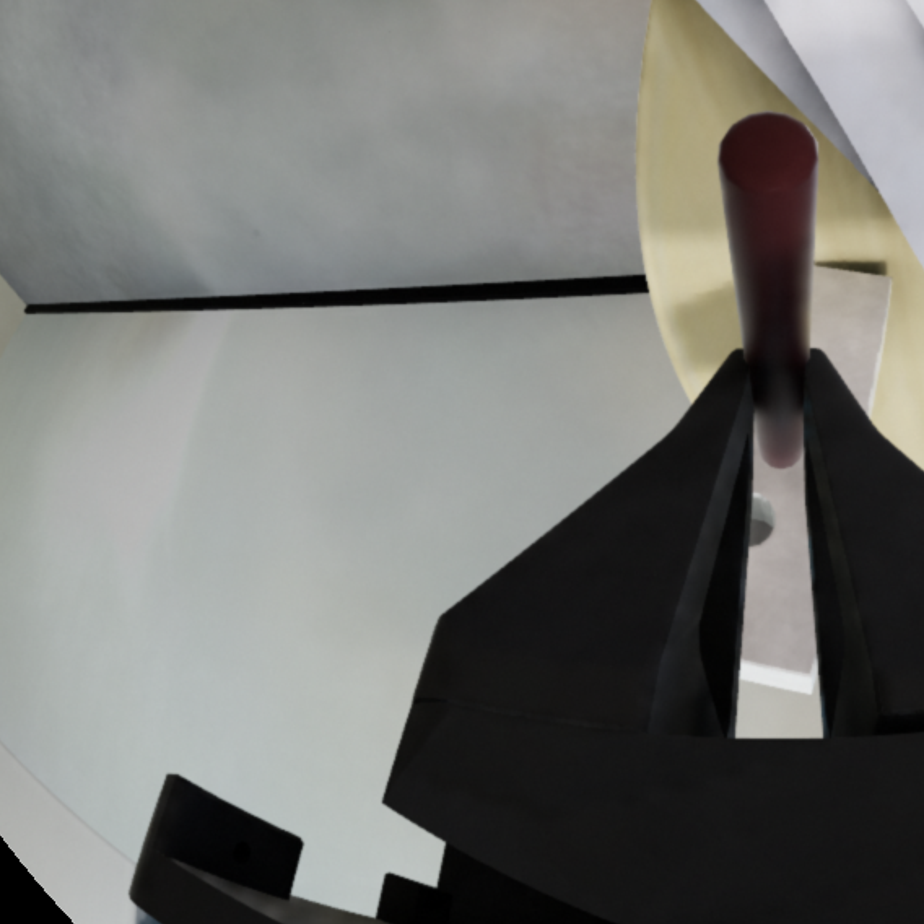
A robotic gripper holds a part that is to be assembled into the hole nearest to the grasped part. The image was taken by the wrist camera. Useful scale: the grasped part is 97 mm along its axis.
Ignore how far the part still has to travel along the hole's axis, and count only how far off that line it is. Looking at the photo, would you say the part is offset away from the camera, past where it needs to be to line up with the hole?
Yes

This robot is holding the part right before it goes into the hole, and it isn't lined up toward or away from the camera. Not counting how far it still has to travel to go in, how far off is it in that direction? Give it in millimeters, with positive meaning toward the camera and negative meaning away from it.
-10.0 mm

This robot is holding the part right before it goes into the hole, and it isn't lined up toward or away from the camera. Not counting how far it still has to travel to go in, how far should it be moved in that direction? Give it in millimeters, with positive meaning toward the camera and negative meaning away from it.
+10.0 mm

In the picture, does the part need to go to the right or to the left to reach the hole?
It needs to go to the left.

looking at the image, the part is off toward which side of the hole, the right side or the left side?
the right side

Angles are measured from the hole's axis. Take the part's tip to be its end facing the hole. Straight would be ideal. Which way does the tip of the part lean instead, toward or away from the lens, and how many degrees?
Away from the lens, 9°

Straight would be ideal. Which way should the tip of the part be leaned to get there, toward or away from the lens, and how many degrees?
Toward the lens, 9°

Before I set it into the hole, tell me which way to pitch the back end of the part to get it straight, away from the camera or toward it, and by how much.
Away from the camera by 9°
